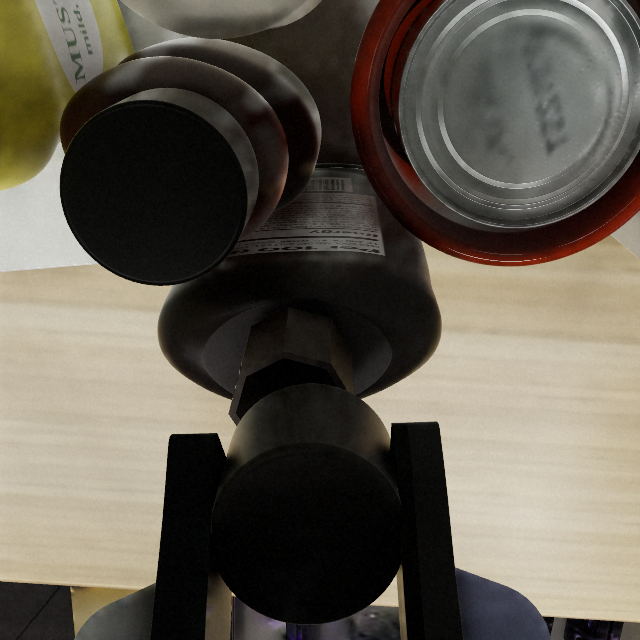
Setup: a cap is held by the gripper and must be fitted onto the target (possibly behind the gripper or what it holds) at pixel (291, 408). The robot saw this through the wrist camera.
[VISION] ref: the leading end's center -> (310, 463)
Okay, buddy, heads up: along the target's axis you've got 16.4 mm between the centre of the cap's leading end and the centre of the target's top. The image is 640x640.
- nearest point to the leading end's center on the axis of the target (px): (286, 452)
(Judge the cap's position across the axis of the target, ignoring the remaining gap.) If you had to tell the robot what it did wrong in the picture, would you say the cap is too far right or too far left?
I'd say it's too far right.
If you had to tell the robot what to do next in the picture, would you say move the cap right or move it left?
I'd say move it left.
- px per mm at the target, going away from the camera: 4.4
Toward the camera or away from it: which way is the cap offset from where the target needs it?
Away
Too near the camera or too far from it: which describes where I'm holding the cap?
Too far from it.
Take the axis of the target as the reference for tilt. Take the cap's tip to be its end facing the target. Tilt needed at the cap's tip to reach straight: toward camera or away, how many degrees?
Toward, 9°
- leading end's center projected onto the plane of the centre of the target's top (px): (313, 418)
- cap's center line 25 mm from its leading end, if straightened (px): (306, 554)
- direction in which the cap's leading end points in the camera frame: [0.01, -0.23, 0.97]
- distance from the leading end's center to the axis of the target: 4.8 mm
